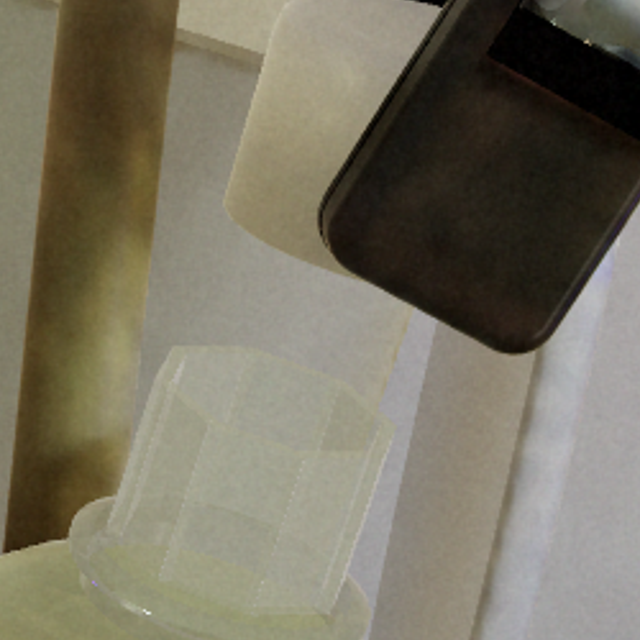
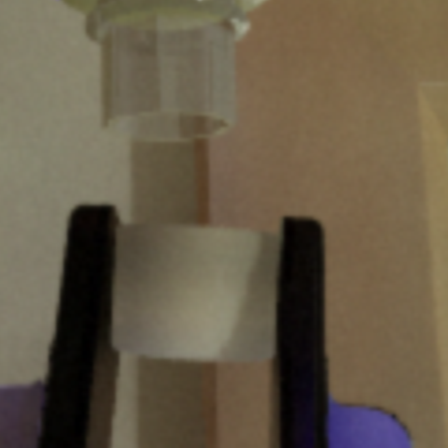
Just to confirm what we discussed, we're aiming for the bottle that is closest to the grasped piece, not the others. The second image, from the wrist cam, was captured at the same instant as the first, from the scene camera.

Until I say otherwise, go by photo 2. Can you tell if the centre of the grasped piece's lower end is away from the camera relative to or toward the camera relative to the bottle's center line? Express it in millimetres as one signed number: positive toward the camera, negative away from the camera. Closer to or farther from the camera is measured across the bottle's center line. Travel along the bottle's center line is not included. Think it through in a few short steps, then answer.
Photo 2: leading end at (200, 232), bottle at (169, 126)
Photo 1: leading end at (379, 244), bottle at (276, 401)
Let g be the gap along the axis, d the offset away from photo 2's camera, and s the offset to the right in photo 2
s ≈ 4.5 mm
In photo 2 it looks 17.1 mm out along the axis: 0.97 g + 0.23 d = 17.1
In photo 1 it looks 4.1 mm across the axis (right is positive): -0.97 d + 0.22 s = 4.1
Solving: g = 18.4 mm, d = -3.2 mm
Answer: 3.2

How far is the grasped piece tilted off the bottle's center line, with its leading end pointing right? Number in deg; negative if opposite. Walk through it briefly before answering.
Leading end at (200, 232)
10 mm back along its center line: (196, 295)
If it were straight, that would be at (202, 295)
The difference has a component of 5.8 px left
At about 6.28 px/mm, that's 5.8 / 6.28 = 0.9 mm
Its tail end leans asin(0.9 / 10) = 5° that way, so its leading end points right
Answer: 5

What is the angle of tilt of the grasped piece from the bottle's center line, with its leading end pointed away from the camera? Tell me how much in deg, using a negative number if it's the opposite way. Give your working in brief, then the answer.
If it were straight, the grasped piece would be seen about 84° from end-on
It's seen about 86° from end-on
Its tail end leans 86 - 84 = 2° away from the camera, so its leading end points toward the camera
Answer: -2
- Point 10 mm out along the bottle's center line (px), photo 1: (310, 301)
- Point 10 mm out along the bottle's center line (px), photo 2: (171, 185)
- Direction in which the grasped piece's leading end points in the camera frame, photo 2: [0.06, -0.99, 0.14]
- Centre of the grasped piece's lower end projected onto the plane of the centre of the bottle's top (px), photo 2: (196, 121)
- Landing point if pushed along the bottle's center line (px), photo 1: (316, 431)

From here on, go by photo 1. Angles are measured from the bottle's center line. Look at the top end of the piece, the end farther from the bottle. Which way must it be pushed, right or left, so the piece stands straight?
Right

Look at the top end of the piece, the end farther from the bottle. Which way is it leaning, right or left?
Left
